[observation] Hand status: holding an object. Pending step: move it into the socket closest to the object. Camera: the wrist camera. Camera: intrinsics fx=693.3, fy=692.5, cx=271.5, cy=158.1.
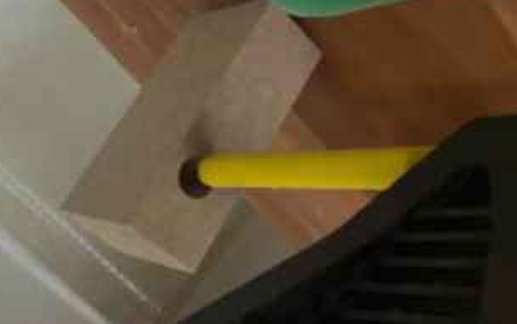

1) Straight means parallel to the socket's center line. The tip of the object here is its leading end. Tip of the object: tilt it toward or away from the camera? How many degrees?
Away, 3°

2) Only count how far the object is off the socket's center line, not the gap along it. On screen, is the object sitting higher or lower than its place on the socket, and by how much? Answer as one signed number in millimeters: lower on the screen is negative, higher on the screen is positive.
+2 mm

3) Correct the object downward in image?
Yes

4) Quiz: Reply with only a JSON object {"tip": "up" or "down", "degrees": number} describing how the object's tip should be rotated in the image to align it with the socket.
{"tip": "up", "degrees": 3}

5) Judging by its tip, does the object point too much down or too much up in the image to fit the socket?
down

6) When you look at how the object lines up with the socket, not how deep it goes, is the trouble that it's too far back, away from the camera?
Yes

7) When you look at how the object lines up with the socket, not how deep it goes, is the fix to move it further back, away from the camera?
No
